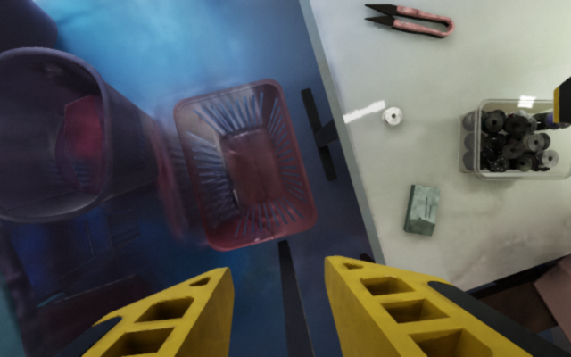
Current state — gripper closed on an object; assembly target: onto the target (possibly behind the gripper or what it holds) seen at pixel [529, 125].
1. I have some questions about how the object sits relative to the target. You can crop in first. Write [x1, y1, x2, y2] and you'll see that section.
[471, 70, 571, 170]
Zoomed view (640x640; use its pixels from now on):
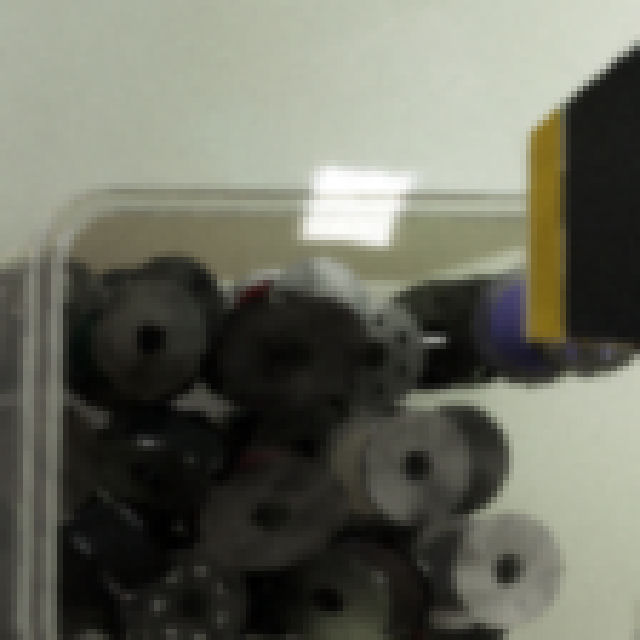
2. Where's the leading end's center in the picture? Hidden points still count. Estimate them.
(533, 324)
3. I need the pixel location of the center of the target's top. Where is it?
(374, 355)
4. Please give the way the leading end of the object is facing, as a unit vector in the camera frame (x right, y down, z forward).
[0.02, -0.03, 1.00]
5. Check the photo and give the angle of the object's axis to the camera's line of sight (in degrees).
47.7 deg
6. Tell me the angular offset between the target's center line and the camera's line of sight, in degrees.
49.4 deg
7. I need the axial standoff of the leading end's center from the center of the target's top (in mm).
29.7 mm
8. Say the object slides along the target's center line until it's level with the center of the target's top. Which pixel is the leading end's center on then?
(348, 357)
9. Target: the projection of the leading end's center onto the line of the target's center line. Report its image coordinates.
(561, 322)
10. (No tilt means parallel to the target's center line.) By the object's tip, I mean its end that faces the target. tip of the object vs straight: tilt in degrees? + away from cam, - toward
+4.4°
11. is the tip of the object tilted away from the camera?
yes
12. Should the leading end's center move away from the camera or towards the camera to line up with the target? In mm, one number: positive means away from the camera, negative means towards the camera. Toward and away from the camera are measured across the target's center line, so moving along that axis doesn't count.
5.3
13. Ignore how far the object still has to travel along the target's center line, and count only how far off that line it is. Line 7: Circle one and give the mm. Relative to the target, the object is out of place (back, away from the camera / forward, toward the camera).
Forward, toward the camera, 5.3 mm
